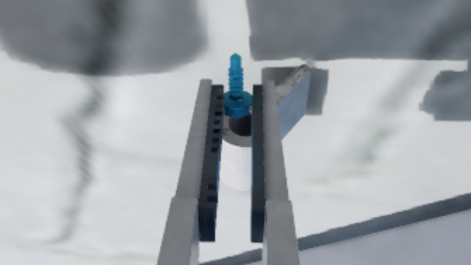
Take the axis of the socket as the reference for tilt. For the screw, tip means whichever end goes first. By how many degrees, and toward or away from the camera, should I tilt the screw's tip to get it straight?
16.7 degrees, away from the camera.
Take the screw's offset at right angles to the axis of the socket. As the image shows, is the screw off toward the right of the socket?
No
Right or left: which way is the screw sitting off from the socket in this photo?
left
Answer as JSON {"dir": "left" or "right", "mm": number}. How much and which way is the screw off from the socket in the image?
{"dir": "left", "mm": 3}
